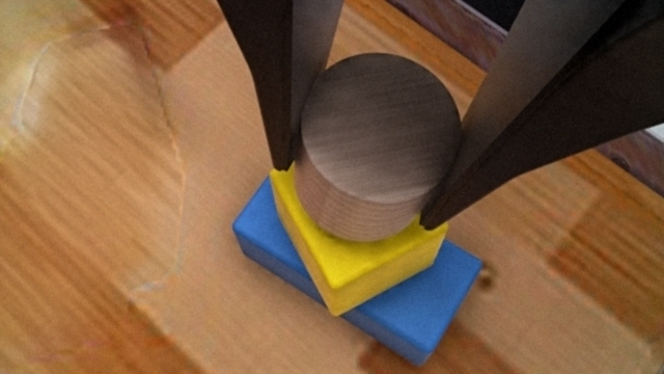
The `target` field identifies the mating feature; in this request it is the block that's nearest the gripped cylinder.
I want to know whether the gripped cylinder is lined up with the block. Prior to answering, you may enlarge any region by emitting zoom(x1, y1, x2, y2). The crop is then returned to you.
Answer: zoom(210, 50, 510, 350)
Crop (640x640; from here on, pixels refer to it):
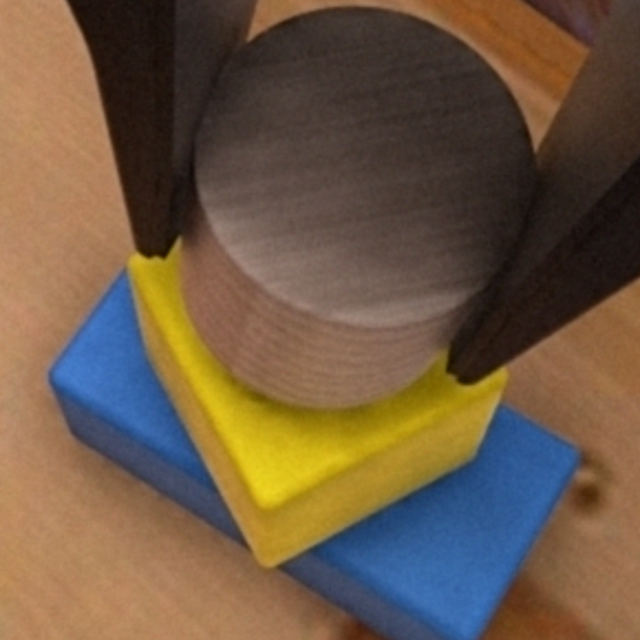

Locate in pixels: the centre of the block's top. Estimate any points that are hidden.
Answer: (314, 315)

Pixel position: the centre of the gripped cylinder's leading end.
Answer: (322, 269)

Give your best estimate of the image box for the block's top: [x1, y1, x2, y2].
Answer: [120, 137, 516, 512]

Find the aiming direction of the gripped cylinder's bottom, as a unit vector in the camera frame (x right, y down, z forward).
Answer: [-0.10, 0.32, 0.94]

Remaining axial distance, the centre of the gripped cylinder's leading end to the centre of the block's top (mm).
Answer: 6.4 mm

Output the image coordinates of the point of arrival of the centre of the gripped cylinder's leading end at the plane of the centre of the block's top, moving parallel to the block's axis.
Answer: (320, 292)

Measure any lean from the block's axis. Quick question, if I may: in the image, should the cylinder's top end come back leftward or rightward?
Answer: It should come back 6.3° leftward.

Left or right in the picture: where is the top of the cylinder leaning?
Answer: Right

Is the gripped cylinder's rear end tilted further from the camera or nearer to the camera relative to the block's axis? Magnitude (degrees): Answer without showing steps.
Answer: Nearer, 3.2°

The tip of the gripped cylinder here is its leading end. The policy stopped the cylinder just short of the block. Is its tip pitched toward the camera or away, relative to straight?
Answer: Its tip is pitched away from the camera.

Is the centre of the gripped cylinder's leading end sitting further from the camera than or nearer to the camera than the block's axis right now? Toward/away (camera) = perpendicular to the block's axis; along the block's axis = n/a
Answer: Further

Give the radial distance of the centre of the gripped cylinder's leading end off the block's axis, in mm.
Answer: 2.8 mm
